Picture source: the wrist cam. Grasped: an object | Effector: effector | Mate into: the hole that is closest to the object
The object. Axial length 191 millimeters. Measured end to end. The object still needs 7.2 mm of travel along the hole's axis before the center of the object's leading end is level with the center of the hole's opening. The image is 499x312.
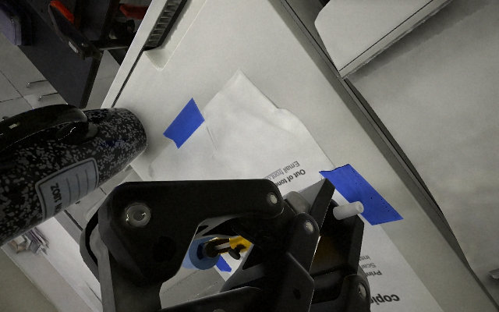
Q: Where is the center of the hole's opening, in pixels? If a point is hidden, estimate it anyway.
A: (205, 251)

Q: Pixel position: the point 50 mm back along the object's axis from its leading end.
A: (229, 243)

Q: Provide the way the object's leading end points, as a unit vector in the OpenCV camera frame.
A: [-0.49, 0.39, 0.78]

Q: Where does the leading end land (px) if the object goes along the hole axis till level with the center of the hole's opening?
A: (206, 249)

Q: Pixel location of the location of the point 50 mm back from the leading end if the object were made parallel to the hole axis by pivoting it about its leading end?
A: (229, 246)

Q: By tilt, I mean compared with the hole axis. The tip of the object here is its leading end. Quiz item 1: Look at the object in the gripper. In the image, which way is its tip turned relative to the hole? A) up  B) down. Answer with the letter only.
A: B

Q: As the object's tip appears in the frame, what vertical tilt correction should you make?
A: Tip tilted up

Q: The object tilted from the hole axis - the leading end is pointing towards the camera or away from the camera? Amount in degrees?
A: towards, 1°

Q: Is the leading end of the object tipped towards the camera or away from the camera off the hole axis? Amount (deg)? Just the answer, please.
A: towards, 1°

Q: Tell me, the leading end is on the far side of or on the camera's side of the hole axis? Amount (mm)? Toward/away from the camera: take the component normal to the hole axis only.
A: far side, 2 mm

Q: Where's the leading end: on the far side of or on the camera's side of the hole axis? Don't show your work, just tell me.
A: far side

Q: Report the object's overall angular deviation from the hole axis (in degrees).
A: 3°

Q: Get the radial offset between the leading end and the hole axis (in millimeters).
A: 2 mm
